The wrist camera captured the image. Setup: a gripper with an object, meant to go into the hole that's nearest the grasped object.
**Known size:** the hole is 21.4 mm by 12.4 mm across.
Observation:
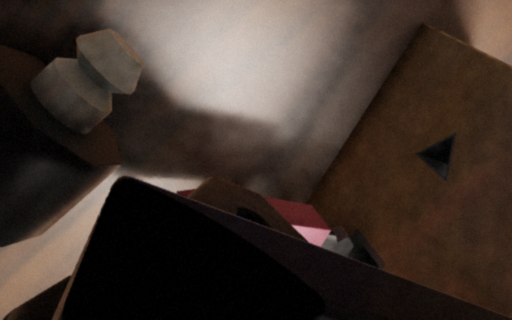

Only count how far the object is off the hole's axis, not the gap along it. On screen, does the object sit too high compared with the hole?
Yes
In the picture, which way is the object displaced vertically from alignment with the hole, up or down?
Up
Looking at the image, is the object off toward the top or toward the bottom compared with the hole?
It's off toward the top of the image.
